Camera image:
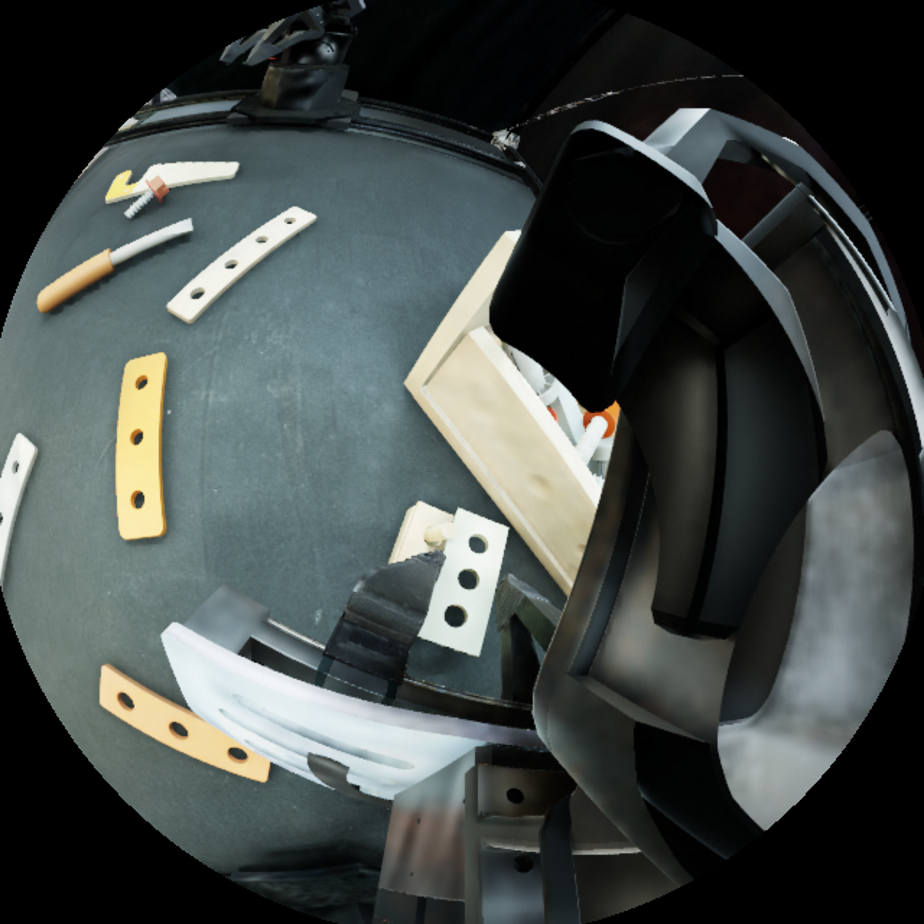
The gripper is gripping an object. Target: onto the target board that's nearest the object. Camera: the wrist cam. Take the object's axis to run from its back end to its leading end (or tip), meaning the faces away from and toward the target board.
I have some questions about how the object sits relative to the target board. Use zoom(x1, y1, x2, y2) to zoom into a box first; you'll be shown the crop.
zoom(330, 440, 570, 680)
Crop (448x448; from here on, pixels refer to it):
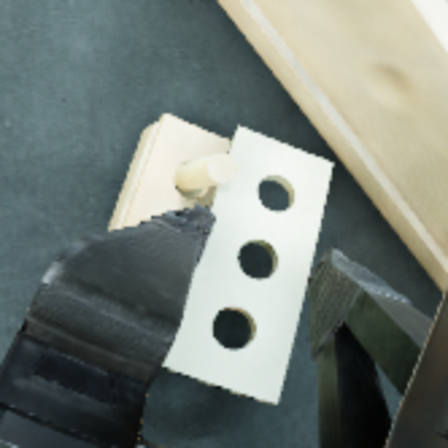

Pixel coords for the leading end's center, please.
x=251, y=261

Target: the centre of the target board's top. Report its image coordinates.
x=172, y=242

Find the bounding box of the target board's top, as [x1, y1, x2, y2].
[82, 111, 252, 371]

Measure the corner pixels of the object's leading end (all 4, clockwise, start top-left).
x=234, y=131, x=329, y=168, x=272, y=404, x=156, y=369

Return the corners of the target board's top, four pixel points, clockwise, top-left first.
x=165, y=111, x=252, y=150, x=180, y=371, x=82, y=341

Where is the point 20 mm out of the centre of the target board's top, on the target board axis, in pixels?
x=197, y=243

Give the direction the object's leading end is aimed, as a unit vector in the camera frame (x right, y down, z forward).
[-0.30, 0.54, 0.78]

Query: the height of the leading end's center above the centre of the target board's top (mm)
21.1 mm

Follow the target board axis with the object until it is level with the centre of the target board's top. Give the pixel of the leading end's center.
x=219, y=258

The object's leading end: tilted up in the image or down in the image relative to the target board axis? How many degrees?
Down, 15 degrees

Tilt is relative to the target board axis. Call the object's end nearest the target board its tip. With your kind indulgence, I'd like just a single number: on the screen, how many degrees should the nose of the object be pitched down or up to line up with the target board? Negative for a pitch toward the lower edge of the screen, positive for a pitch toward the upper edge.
+15°

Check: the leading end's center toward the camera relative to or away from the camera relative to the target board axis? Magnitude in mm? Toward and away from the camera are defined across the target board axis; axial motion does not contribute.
Away, 15.3 mm

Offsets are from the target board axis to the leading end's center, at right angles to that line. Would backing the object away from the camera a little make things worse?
Yes

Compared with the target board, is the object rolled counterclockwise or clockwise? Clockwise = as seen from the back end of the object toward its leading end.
Clockwise

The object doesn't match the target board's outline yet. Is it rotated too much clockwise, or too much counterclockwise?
It's rotated too much clockwise.

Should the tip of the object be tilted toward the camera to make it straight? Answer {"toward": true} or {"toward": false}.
{"toward": true}

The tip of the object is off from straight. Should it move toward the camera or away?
toward
